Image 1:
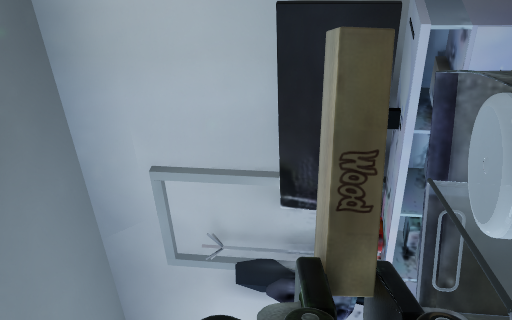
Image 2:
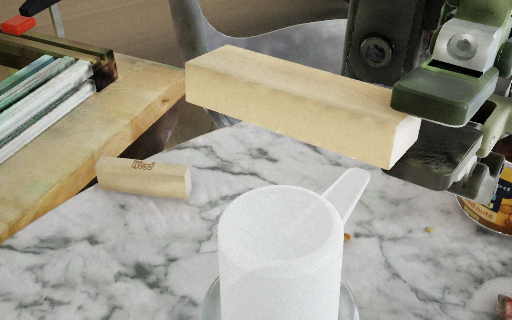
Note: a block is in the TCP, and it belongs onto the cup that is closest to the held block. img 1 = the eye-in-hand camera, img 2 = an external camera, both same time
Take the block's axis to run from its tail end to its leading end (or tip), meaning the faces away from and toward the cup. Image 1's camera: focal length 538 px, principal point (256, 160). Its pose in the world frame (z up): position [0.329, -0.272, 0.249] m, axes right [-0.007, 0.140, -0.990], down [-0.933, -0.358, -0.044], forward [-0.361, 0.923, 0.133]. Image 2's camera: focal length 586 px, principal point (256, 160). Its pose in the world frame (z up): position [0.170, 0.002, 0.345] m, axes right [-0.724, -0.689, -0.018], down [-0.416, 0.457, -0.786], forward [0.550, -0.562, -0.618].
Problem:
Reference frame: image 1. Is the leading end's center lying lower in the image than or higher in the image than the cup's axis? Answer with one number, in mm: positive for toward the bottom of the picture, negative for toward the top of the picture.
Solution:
0.4

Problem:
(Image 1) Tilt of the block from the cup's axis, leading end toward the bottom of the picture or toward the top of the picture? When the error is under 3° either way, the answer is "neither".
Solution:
neither

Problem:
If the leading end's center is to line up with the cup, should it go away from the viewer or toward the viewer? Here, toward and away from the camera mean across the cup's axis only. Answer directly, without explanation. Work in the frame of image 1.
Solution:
Away

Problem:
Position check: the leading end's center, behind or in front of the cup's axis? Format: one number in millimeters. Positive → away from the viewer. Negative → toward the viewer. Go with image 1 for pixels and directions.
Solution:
-13.4

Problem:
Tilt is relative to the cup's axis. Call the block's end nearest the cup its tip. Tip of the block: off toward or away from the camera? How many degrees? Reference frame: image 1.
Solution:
Away, 9.2°

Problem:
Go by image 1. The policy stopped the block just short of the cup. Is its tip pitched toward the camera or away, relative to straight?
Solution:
Its tip is pitched away from the camera.

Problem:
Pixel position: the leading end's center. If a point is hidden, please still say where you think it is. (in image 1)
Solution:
(374, 161)

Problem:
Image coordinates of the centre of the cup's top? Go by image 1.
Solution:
(483, 164)

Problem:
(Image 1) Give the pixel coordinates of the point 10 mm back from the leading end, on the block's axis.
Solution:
(340, 160)

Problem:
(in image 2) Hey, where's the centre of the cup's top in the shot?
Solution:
(280, 221)

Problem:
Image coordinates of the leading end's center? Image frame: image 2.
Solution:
(296, 120)

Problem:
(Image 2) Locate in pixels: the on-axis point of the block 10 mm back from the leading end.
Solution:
(299, 92)

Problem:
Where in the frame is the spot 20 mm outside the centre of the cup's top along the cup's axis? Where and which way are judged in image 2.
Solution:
(280, 177)

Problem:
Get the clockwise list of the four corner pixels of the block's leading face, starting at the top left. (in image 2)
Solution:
(184, 101), (226, 80), (417, 140), (388, 171)

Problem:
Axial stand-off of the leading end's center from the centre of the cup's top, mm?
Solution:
34.4 mm

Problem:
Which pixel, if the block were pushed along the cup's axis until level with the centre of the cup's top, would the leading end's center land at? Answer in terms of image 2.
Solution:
(294, 197)

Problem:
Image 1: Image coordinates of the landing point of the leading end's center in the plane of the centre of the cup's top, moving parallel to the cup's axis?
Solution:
(497, 166)

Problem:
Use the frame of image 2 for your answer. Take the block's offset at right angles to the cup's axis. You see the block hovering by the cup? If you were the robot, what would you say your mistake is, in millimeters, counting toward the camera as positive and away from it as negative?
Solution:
-12.5 mm

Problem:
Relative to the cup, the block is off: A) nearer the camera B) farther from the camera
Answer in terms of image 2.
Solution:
B
